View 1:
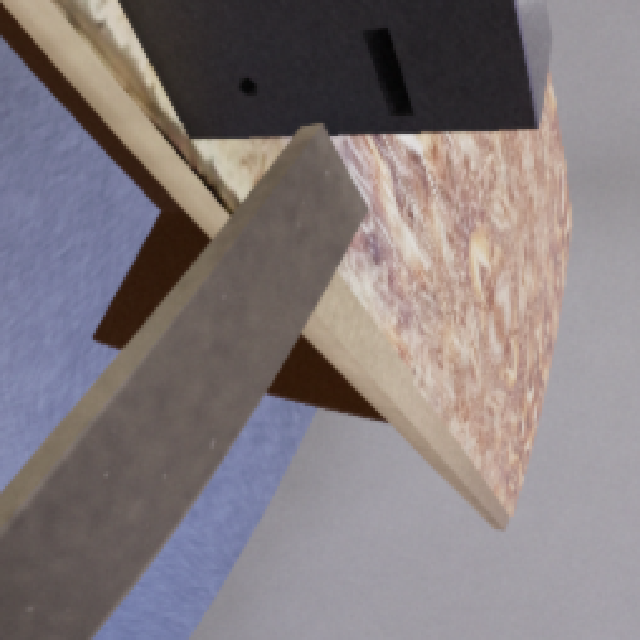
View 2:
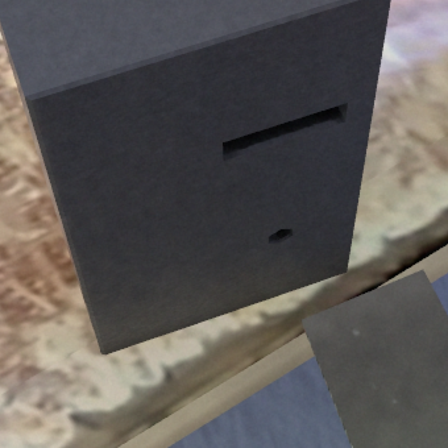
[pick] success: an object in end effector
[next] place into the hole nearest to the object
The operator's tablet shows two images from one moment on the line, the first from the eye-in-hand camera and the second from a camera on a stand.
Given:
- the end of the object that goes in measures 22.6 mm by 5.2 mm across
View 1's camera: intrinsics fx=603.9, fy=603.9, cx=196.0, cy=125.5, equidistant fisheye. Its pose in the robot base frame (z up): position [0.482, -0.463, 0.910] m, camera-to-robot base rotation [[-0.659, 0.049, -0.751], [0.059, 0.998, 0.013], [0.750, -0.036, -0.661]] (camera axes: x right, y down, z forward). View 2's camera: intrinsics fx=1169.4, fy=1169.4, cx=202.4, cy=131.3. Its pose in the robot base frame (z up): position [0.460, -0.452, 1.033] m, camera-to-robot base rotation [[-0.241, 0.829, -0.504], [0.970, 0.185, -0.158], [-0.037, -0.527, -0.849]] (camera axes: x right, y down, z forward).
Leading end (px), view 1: x=335, y=169
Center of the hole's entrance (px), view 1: x=389, y=74
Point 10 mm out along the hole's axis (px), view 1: x=376, y=97
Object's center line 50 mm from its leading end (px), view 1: x=194, y=382
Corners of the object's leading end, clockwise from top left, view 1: x=300, y=126, x=322, y=123, x=368, y=209, x=347, y=210
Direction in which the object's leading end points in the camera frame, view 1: [0.54, -0.60, 0.58]
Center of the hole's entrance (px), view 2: x=285, y=131
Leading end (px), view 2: x=362, y=299
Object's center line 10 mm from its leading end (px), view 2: x=388, y=354
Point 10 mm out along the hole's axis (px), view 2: x=306, y=177
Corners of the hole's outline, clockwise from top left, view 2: x=222, y=142, x=347, y=102, x=345, y=121, x=223, y=161
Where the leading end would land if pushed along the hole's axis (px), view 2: x=285, y=132
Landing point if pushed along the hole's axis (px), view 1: x=388, y=74
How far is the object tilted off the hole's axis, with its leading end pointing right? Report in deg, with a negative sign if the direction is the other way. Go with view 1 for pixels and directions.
1
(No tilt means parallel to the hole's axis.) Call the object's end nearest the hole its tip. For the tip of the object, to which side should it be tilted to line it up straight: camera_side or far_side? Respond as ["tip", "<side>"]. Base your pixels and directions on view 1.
["tip", "far_side"]
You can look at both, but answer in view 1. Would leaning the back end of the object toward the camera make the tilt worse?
No
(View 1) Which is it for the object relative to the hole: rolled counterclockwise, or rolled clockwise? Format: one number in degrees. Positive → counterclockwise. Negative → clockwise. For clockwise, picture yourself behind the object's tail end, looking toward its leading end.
8
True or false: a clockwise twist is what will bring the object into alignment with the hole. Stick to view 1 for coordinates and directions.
True
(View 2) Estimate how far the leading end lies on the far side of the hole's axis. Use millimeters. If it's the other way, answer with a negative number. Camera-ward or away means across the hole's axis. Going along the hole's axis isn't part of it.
0.1
